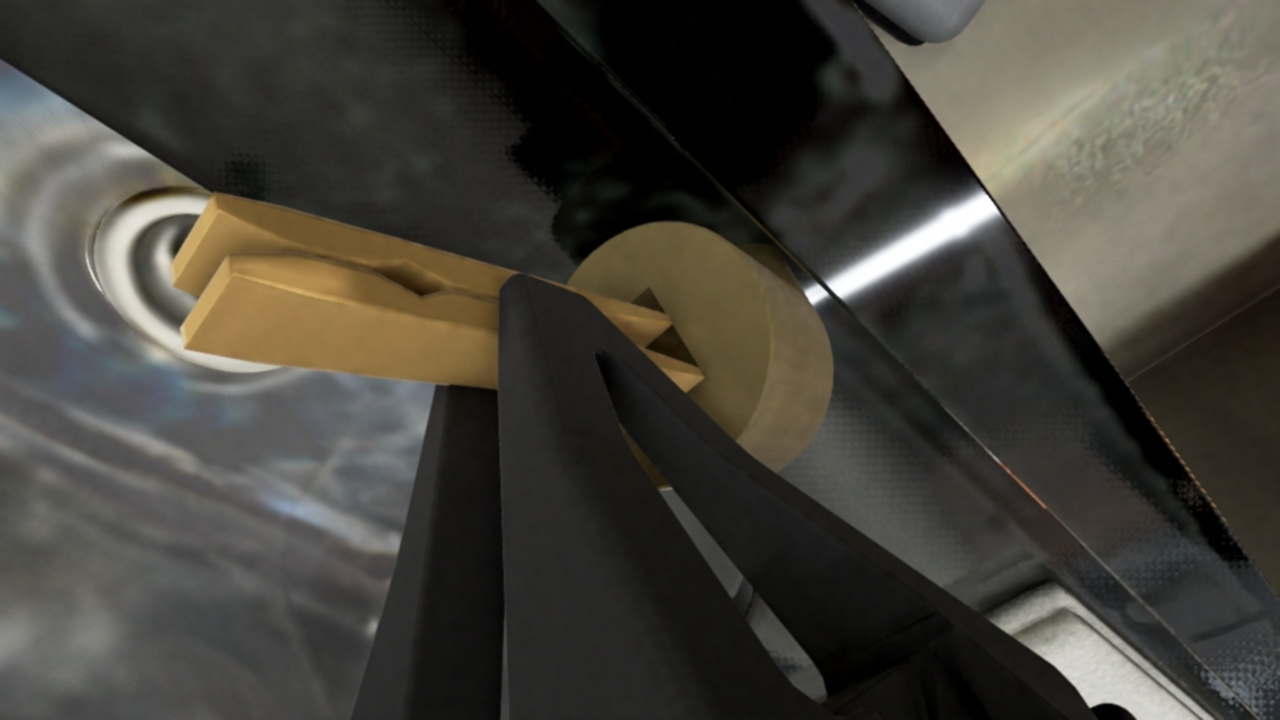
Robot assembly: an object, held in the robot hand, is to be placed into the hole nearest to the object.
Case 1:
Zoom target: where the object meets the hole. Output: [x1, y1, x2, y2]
[580, 210, 850, 480]
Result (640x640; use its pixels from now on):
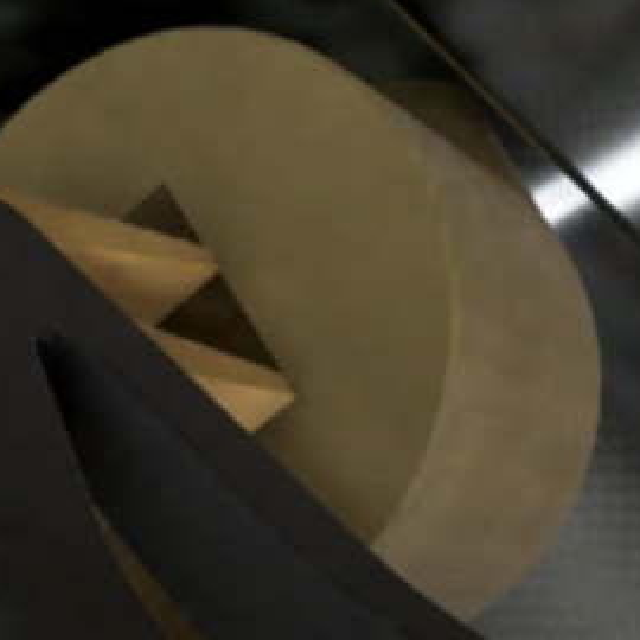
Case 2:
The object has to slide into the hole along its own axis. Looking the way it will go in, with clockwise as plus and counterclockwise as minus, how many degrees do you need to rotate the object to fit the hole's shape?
-1.5°
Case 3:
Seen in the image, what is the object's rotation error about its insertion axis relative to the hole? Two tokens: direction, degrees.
clockwise 1.5
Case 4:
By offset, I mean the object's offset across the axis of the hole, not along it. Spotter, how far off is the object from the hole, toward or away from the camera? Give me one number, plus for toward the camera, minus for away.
+6.3 mm
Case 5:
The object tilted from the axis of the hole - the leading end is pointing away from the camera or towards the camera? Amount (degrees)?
towards, 1.6 degrees
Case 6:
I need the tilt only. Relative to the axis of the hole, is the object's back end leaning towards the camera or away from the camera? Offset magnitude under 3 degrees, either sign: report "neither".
neither
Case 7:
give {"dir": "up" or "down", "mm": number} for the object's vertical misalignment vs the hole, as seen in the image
{"dir": "down", "mm": 0.6}
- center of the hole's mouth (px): (151,337)
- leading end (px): (203,359)
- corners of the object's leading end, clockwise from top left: (119,323), (207,247), (296,397), (199,472)
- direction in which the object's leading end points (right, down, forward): [0.57, 0.11, 0.81]
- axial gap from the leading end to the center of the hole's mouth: 1.3 mm
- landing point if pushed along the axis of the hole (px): (211,361)
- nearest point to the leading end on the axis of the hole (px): (142,334)
